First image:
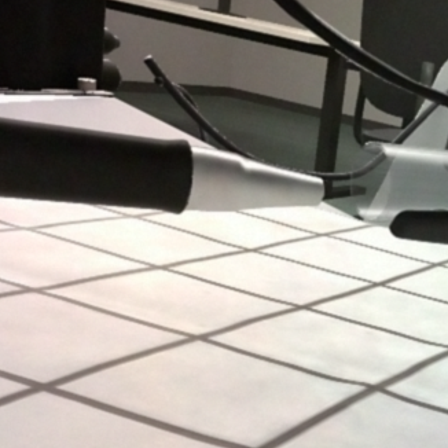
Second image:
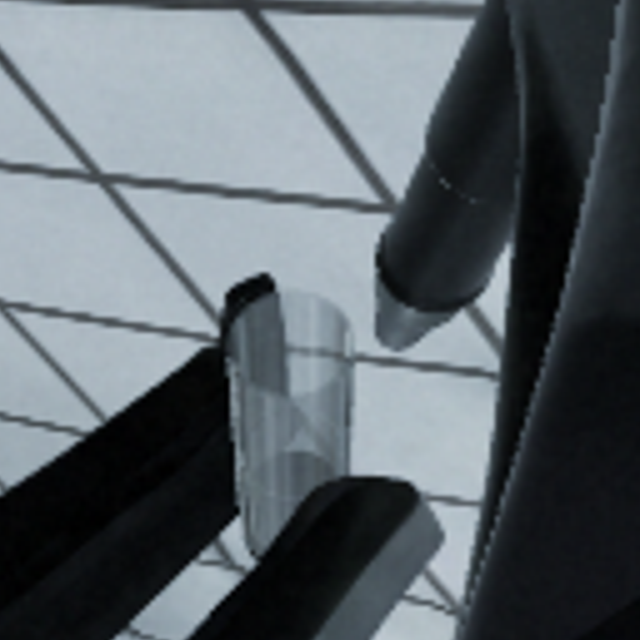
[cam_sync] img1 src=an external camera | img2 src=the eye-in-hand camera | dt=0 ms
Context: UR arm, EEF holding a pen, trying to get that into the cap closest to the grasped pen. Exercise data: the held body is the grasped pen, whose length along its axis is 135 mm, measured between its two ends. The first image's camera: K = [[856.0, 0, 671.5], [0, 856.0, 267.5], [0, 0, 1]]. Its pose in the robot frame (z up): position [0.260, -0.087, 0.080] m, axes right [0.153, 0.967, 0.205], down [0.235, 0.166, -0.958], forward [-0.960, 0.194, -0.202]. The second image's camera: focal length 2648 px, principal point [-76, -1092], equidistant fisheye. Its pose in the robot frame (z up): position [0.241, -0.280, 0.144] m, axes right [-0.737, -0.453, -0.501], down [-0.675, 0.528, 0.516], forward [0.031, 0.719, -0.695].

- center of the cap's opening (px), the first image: [370, 181]
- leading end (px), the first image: [321, 192]
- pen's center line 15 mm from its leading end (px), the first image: [187, 177]
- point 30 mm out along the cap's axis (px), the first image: [83, 162]
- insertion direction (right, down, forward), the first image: [0.65, -0.01, 0.76]
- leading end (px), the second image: [396, 331]
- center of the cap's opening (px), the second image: [291, 343]
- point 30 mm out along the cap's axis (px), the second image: [285, 162]
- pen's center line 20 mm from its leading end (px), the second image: [446, 237]
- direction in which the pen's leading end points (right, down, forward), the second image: [-0.03, 0.78, 0.63]
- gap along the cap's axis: 2.2 mm
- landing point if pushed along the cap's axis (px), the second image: [395, 343]
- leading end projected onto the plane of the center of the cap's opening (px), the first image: [337, 192]
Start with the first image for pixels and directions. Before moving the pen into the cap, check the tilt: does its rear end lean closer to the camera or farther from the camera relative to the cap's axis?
farther
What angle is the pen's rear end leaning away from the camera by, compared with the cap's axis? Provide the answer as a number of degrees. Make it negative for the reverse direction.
+10
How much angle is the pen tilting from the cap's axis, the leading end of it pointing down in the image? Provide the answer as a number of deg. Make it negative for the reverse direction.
+3
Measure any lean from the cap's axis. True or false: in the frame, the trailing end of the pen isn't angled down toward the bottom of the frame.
True
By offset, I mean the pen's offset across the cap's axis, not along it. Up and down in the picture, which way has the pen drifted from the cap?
Down
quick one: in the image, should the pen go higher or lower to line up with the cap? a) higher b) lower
a
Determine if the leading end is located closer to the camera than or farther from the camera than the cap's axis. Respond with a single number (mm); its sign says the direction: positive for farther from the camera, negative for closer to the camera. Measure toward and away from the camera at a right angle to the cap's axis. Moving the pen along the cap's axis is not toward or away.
+7.9
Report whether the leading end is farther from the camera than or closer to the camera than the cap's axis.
farther
